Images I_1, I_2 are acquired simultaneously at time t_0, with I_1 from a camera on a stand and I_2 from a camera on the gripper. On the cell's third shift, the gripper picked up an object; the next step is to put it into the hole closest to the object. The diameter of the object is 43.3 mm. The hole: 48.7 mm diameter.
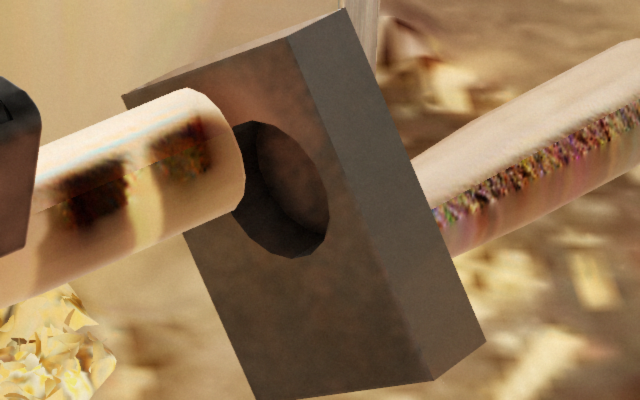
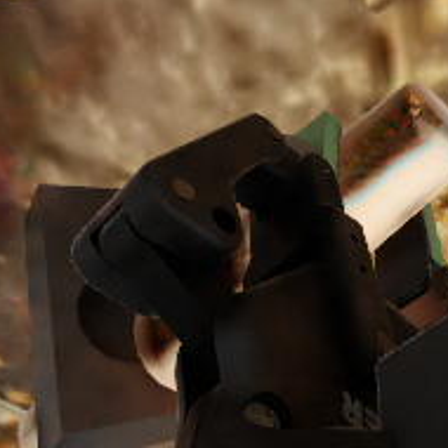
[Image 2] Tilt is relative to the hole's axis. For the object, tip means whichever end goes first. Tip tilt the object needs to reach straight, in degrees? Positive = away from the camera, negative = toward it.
+7°
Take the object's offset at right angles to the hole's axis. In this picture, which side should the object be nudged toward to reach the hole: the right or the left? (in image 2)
It should be nudged toward the left.
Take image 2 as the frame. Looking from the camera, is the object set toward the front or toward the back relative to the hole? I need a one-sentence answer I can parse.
It is set toward the front.
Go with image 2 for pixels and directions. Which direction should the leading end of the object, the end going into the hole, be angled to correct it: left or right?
right
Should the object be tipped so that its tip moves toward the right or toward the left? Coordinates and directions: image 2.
Its tip should move toward the right.
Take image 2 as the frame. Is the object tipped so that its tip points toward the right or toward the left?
Its tip points toward the left.
